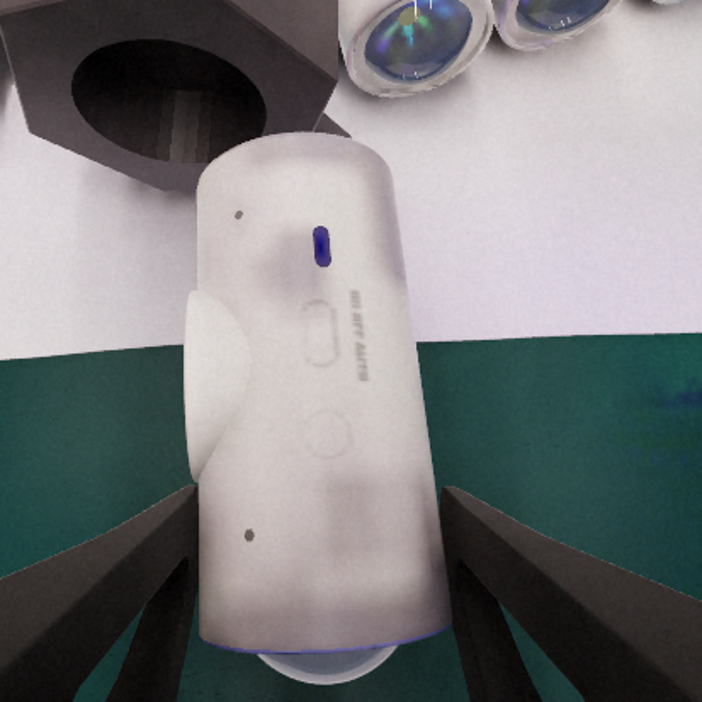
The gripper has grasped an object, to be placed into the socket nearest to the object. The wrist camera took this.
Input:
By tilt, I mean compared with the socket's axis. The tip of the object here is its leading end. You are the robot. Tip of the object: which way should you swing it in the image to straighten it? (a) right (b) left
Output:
a
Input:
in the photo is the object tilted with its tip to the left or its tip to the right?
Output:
left
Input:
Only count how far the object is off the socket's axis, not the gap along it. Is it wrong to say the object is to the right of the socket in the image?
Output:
No
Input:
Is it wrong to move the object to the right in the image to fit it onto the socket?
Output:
Yes
